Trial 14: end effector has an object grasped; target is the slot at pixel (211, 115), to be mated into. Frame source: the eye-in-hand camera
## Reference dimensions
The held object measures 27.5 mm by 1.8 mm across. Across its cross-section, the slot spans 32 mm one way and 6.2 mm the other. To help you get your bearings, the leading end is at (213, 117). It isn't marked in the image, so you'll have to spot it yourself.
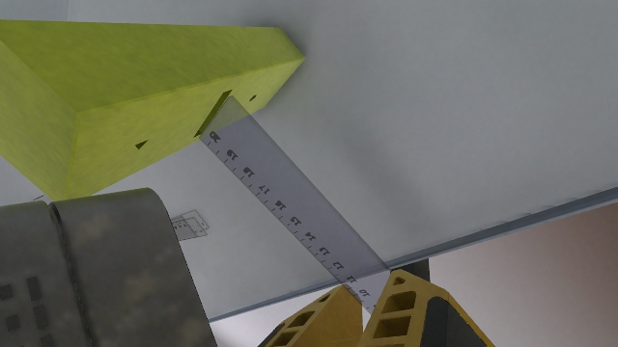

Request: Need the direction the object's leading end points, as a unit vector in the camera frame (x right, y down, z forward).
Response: [-0.66, -0.73, -0.17]

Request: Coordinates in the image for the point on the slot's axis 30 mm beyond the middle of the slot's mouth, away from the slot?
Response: (258, 164)

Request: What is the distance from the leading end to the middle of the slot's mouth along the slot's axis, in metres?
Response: 0.005

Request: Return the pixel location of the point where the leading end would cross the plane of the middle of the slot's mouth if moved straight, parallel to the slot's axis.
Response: (205, 108)

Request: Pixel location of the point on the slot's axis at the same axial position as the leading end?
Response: (219, 123)

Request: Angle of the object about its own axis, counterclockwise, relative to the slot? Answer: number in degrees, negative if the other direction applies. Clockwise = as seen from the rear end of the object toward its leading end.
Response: -1

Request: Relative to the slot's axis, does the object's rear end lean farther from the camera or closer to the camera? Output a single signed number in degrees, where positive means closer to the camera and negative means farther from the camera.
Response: -1

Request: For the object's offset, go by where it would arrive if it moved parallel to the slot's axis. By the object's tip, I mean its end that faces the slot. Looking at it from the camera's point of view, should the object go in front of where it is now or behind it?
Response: behind

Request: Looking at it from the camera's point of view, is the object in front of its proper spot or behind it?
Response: front
